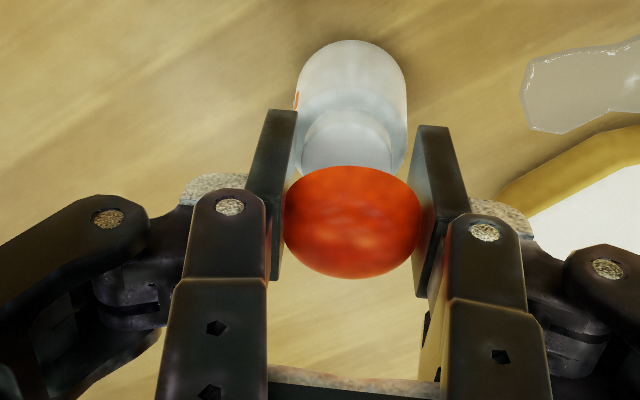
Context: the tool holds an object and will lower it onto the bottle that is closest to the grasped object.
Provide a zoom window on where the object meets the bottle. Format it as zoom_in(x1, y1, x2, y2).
zoom_in(220, 30, 450, 260)
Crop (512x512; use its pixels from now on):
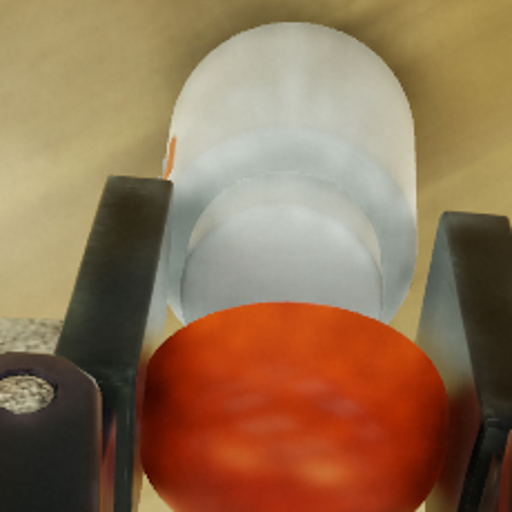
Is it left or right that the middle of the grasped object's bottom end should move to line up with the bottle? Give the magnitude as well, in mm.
Left, 2 mm
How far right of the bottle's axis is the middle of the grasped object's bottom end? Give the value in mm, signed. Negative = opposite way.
2
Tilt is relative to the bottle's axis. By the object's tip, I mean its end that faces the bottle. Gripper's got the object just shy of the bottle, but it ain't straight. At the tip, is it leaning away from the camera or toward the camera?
Toward
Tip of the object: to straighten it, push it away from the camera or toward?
Away
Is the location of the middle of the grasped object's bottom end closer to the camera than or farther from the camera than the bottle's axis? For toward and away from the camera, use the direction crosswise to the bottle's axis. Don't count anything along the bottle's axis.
Farther
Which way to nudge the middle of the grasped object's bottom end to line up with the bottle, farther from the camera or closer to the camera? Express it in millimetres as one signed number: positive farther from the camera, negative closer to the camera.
-2
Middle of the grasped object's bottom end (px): (291, 403)
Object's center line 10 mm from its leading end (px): (287, 489)
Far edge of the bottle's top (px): (275, 390)
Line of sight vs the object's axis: 52°
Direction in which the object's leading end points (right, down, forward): [0.08, -0.77, 0.63]
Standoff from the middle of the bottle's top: 17 mm
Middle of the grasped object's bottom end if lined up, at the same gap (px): (274, 383)
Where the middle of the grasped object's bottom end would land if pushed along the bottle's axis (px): (295, 320)
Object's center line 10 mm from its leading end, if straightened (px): (289, 462)
